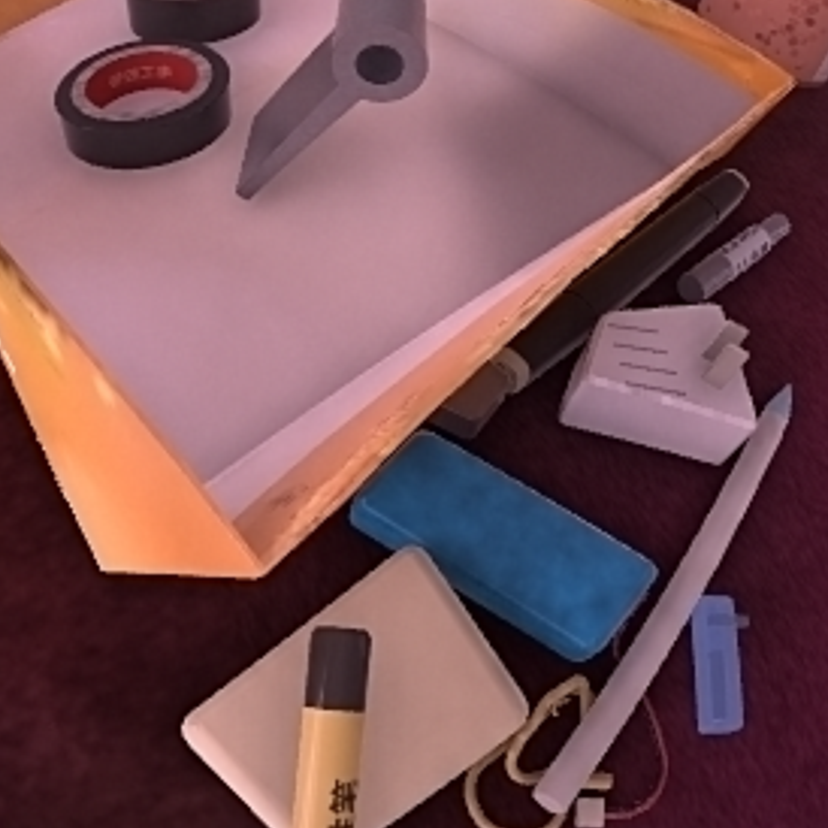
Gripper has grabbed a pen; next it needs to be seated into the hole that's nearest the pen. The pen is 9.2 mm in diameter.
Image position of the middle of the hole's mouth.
(379, 65)

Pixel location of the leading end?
(341, 628)

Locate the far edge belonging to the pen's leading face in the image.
(341, 630)

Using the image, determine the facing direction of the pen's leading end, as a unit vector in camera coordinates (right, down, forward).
[0.09, -0.98, 0.17]

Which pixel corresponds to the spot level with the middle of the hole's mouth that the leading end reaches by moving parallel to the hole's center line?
(379, 63)

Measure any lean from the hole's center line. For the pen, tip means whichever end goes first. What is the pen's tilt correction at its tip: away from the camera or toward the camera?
The tip needs 13° away from the camera.

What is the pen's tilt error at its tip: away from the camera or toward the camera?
The tip is off by 13° toward the camera.

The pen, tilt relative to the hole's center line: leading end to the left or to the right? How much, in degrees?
right, 1°

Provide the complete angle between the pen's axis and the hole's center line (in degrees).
13°
